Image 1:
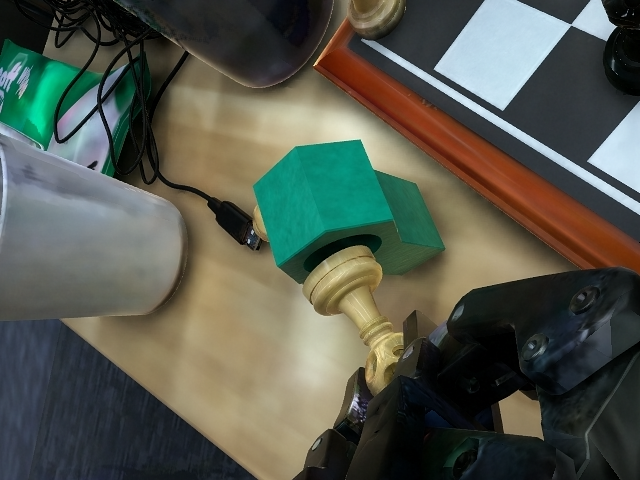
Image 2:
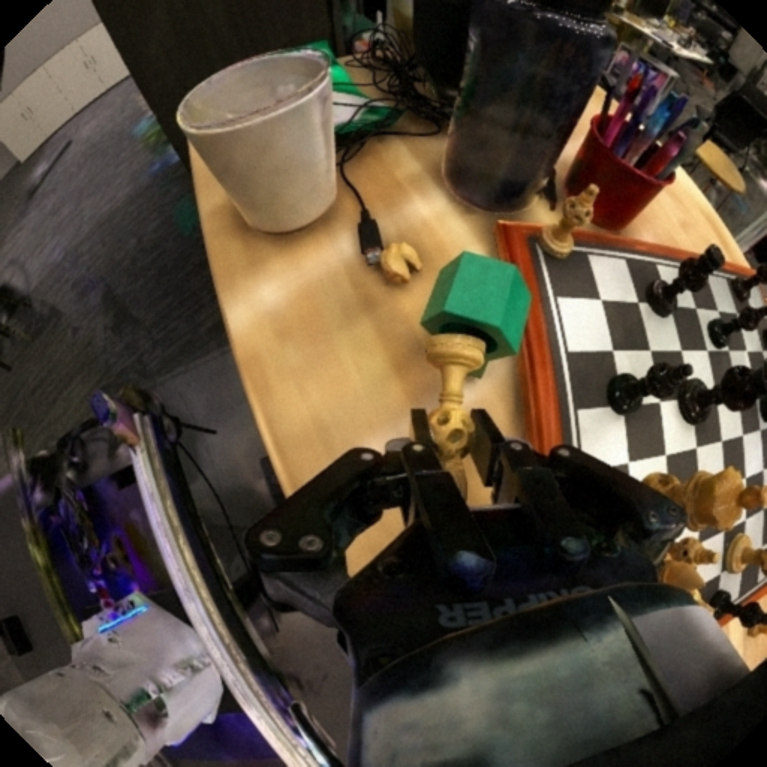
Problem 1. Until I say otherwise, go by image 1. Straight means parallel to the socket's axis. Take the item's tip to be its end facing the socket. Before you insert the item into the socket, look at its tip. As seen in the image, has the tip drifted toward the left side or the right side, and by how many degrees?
The left side, 14 degrees

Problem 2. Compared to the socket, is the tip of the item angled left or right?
Left.

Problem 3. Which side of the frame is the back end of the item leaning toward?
Right

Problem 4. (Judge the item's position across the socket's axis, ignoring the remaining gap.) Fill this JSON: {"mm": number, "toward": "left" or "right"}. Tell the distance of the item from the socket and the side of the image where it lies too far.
{"mm": 4.3, "toward": "left"}

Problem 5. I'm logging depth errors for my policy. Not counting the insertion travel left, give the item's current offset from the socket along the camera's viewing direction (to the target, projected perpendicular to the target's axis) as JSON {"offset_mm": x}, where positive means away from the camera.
{"offset_mm": 3.1}

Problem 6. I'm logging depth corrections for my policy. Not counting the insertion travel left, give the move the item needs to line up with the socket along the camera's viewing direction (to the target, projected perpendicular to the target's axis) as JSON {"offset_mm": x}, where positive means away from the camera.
{"offset_mm": -3.1}

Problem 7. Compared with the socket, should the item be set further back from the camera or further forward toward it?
Further forward

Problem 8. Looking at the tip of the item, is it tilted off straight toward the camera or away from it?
Away

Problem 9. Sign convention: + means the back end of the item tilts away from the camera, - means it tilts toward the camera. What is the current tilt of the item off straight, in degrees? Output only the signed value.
-6
